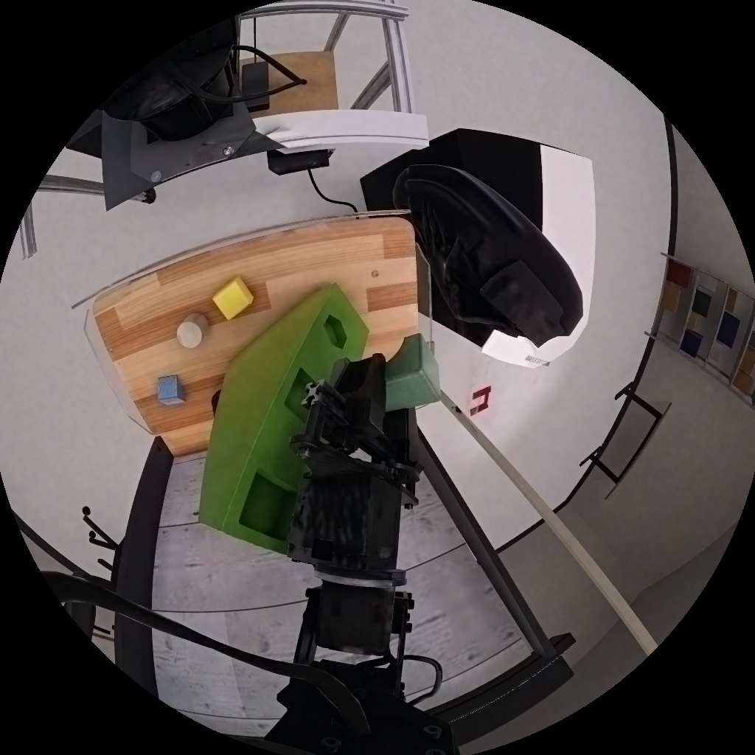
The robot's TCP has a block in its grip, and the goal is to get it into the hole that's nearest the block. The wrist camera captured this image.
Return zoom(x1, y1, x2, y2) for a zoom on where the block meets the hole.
zoom(210, 240, 480, 510)
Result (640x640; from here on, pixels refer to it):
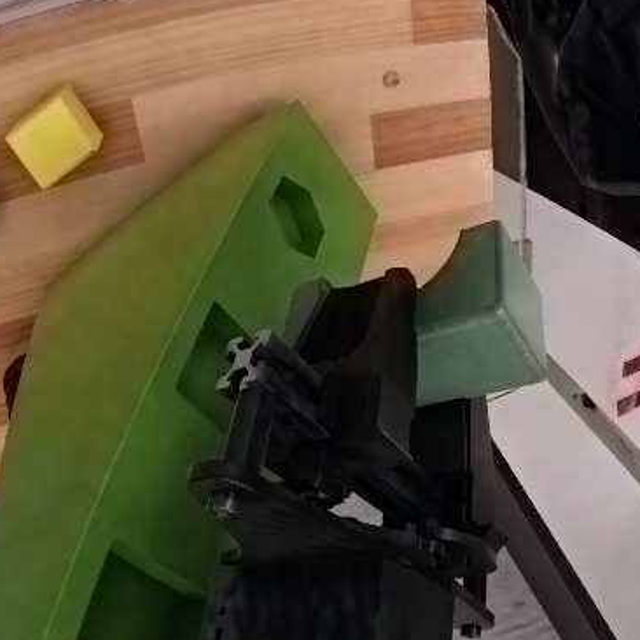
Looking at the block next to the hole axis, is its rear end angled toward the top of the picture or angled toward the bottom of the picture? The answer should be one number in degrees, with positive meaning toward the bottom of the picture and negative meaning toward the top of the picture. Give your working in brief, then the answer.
Leading end at (312, 357)
50 mm back along its center line: (480, 310)
If it were straight, that would be at (480, 312)
The difference has a component of 1.2 px toward the top of the picture
At about 4.15 px/mm, that's 1.2 / 4.15 = 0.3 mm
Its rear end leans asin(0.3 / 50) = 0° that way
Answer: 0
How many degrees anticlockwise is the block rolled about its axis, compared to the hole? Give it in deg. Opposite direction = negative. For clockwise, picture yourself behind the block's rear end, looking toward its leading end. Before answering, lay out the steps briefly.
Across its leading end, its midline runs from (304, 401) to (321, 317)
Matched to the hole, that would run from (301, 398) to (323, 319)
So it's rolled about 5° anticlockwise
Answer: 5
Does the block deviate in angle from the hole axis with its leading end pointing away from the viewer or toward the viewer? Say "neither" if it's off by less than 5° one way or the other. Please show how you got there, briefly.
Leading end at (312, 357)
50 mm back along its center line: (480, 310)
If it were straight, that would be at (480, 312)
The difference has a component of 0.9 px away from the viewer
At about 1.33 px/mm, that's 0.9 / 1.33 = 0.7 mm
Its rear end leans asin(0.7 / 50) = 1° that way, so its leading end points toward the viewer
Answer: neither
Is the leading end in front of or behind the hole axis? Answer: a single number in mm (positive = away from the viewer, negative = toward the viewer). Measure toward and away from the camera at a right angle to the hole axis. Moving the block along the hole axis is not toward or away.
4.9
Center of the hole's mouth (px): (233, 378)
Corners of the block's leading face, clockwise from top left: (291, 285), (348, 345), (335, 427), (269, 371)
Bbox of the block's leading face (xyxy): [269, 285, 348, 427]
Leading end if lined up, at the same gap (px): (302, 360)
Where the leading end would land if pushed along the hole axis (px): (243, 375)
